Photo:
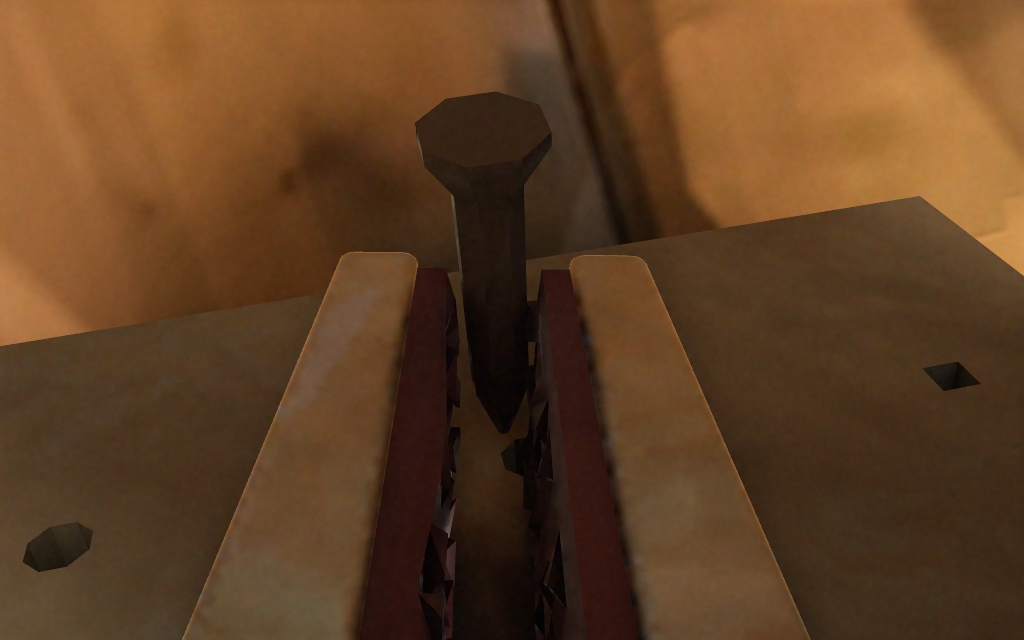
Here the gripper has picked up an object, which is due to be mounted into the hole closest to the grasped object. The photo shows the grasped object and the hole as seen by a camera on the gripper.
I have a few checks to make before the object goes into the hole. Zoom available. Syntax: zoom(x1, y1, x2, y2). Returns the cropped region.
zoom(150, 20, 770, 640)
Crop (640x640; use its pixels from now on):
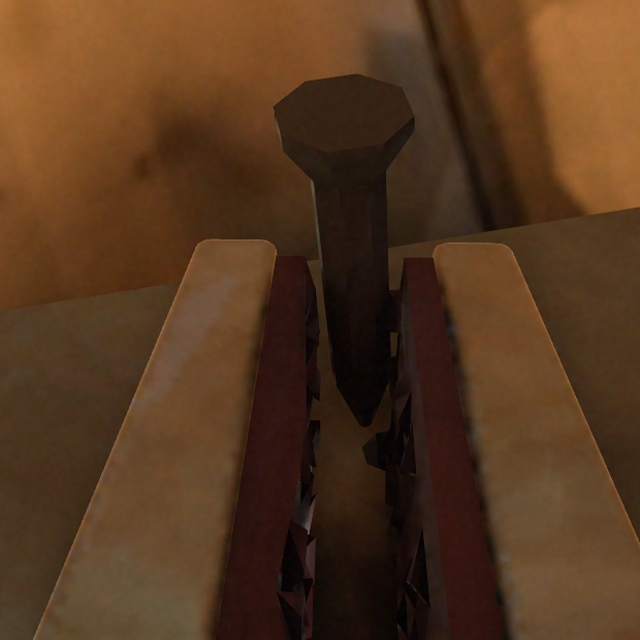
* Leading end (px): (365, 422)
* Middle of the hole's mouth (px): (394, 449)
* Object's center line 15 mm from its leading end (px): (354, 274)
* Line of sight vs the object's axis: 41°
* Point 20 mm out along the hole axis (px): (377, 226)
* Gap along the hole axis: 3.6 mm
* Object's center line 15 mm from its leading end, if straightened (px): (349, 251)
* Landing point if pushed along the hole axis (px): (368, 458)
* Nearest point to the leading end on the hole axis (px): (391, 414)

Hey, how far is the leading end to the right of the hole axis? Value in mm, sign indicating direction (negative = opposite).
-2.1

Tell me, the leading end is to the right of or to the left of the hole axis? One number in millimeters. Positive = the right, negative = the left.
-2.1

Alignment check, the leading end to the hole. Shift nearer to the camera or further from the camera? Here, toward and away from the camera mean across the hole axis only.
Further

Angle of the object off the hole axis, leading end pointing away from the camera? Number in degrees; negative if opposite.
10

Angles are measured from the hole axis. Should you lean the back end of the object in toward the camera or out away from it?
away

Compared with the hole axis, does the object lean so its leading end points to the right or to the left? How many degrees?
Left, 1°

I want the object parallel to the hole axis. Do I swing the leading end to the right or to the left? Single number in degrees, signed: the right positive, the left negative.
1
